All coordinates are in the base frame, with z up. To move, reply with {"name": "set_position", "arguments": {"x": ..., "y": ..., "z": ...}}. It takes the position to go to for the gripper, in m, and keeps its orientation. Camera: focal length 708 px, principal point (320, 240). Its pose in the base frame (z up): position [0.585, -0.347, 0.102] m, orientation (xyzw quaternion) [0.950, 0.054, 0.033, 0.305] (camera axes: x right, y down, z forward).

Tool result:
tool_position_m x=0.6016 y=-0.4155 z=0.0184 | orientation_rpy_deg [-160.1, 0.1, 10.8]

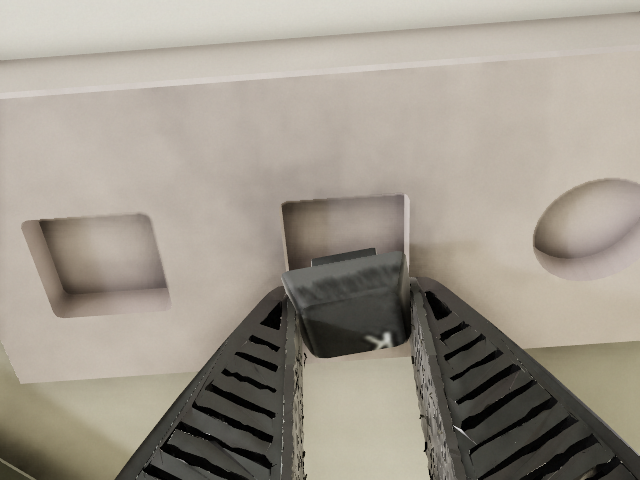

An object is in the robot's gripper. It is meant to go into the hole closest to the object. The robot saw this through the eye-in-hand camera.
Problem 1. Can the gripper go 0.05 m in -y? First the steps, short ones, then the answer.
Now at x=0.6016 y=-0.4155 z=0.0184
Move by x=0.0000 y=-0.0500 z=0.0000
x: 0.6016 + 0.0000 = 0.6016
y: -0.4155 - 0.0500 = -0.4655
z: 0.0184 + 0.0000 = 0.0184
Answer: {"name": "set_position", "arguments": {"x": 0.6016, "y": -0.4655, "z": 0.0184}}
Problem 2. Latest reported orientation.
[-160.1, 0.1, 10.8]
